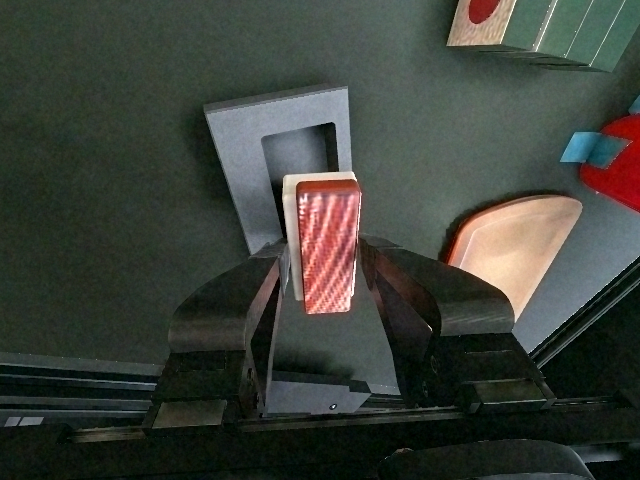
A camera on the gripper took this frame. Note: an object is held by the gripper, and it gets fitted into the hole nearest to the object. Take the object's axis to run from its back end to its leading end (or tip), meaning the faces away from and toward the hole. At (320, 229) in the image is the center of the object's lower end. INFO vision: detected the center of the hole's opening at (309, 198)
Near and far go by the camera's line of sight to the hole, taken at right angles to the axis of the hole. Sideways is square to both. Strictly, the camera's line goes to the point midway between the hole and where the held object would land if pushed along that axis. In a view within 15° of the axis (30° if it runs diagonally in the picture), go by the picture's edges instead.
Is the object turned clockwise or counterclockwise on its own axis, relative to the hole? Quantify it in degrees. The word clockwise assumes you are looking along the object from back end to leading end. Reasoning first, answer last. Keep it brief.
Across its leading end, its midline runs from (289, 231) to (350, 227)
Matched to the hole, that would run from (290, 233) to (350, 225)
So it's rolled about 4° clockwise
Answer: clockwise, 4°
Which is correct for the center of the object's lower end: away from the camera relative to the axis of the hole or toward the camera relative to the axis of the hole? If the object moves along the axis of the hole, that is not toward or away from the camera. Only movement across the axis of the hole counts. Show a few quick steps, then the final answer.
Leading end at (320, 229), hole at (309, 198)
Gap along the axis ≈ 8.4 mm
Pushed straight in, it lands at (315, 222)
Its miss has a component of 23.7 px away from the camera
Scale that way ≈ 1.52 px/mm
Offset = 23.7 / 1.52 = 15.6 mm
Answer: away
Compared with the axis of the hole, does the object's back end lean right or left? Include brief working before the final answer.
Leading end at (320, 229)
30 mm back along its center line: (325, 267)
If it were straight, that would be at (341, 260)
The difference has a component of 17.6 px left
At about 2.12 px/mm, that's 17.6 / 2.12 = 8.3 mm
Its back end leans asin(8.3 / 30) = 16° that way, so its leading end points right
Answer: left
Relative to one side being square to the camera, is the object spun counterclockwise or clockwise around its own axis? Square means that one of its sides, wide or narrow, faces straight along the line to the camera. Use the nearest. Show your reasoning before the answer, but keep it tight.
Across its leading end, its midline runs from (289, 231) to (350, 227)
Square to the camera, that would run from (290, 233) to (350, 225)
So it's rolled about 4° clockwise
Answer: clockwise
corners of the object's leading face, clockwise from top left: (283, 173), (354, 169), (348, 271), (294, 275)
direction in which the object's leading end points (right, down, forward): [-0.07, -0.63, 0.77]
